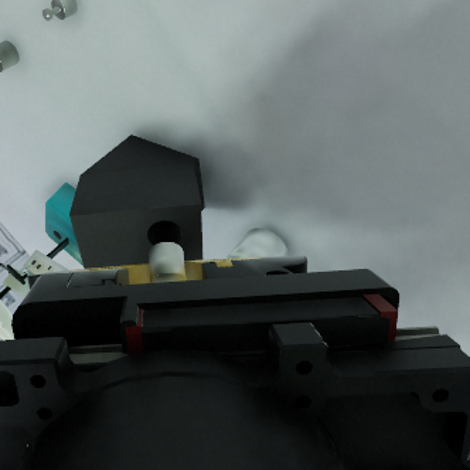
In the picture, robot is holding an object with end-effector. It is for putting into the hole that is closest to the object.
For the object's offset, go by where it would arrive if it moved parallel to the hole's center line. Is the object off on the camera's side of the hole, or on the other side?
the other side
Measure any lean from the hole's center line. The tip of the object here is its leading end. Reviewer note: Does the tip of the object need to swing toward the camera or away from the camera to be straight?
The tip needs to swing 14° away from the camera.
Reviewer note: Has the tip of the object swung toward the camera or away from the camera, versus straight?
The tip has swung 14° toward the camera.
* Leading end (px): [165, 251]
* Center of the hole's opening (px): [164, 234]
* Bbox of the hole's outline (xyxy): [147, 220, 182, 248]
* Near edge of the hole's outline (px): [163, 220]
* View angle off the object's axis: 54 degrees
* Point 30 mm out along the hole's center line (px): [167, 284]
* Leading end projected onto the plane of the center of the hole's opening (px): [164, 237]
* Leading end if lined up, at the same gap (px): [165, 248]
